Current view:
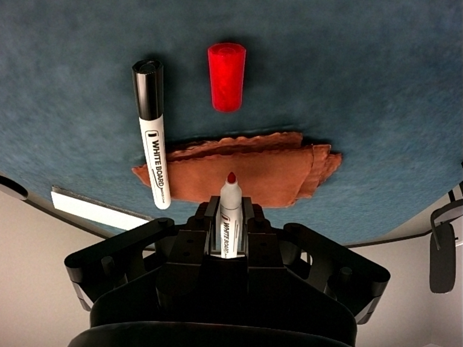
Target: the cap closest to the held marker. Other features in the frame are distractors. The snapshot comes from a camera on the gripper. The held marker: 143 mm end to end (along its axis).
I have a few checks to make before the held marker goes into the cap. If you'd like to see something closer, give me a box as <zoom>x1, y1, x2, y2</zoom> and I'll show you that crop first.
<zoom>160, 60, 310, 210</zoom>
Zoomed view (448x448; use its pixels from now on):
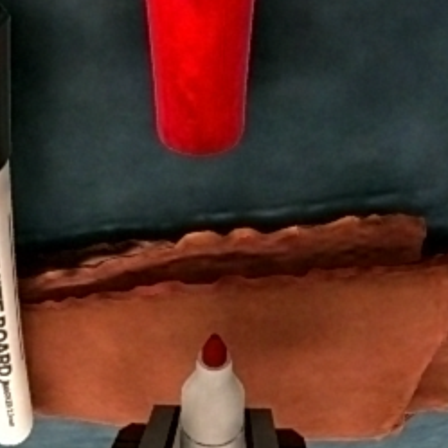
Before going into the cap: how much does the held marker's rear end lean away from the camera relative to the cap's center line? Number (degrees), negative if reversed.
-4.9
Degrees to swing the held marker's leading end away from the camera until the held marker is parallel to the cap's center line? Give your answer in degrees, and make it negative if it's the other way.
-4.9
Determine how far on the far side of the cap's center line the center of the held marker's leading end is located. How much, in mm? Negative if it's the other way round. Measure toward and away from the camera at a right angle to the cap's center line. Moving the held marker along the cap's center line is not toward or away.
-23
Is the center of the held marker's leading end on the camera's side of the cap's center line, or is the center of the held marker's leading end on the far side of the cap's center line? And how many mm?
23 mm to the camera's side
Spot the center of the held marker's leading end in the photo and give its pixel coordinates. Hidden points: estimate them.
(214, 336)
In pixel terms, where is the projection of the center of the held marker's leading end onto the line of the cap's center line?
(201, 248)
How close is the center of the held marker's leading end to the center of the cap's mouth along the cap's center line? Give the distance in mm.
29 mm
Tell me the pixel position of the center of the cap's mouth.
(200, 130)
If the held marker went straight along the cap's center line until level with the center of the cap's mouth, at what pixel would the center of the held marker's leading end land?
(217, 217)
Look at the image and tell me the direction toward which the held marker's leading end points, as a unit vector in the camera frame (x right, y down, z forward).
[0.02, -0.67, -0.74]
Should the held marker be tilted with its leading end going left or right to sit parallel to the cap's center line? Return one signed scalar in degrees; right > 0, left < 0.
-0.7
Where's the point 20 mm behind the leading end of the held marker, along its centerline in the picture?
(212, 402)
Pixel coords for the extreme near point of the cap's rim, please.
(200, 152)
